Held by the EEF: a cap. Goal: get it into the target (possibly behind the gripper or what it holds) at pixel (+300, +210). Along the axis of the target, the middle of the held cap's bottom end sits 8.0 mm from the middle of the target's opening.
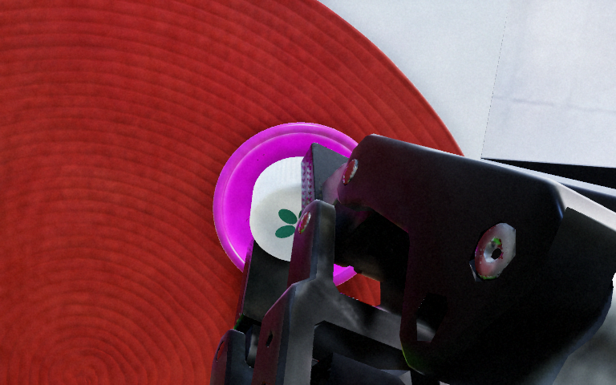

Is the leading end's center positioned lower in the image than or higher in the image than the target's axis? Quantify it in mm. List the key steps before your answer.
Leading end at (299, 196), target at (300, 210)
Gap along the axis ≈ 8.0 mm
Pushed straight in, it lands at (299, 192)
Its miss has a component of 18.4 px toward the top of the picture
Scale that way ≈ 2.92 px/mm
Offset = 18.4 / 2.92 = 6.3 mm
Answer: Higher, 6.3 mm

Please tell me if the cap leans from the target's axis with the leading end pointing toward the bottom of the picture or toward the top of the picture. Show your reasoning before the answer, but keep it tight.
Leading end at (299, 196)
10 mm back along its center line: (299, 214)
If it were straight, that would be at (298, 201)
The difference has a component of 13.4 px toward the bottom of the picture
At about 3.25 px/mm, that's 13.4 / 3.25 = 4.1 mm
Its tail end leans asin(4.1 / 10) = 24° that way, so its leading end points toward the top of the picture
Answer: Up

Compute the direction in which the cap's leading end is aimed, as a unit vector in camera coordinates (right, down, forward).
[-0.02, -0.54, 0.84]

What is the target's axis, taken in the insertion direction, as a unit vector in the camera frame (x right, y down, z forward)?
[-0.01, -0.14, 0.99]

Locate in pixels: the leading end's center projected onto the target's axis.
(300, 215)
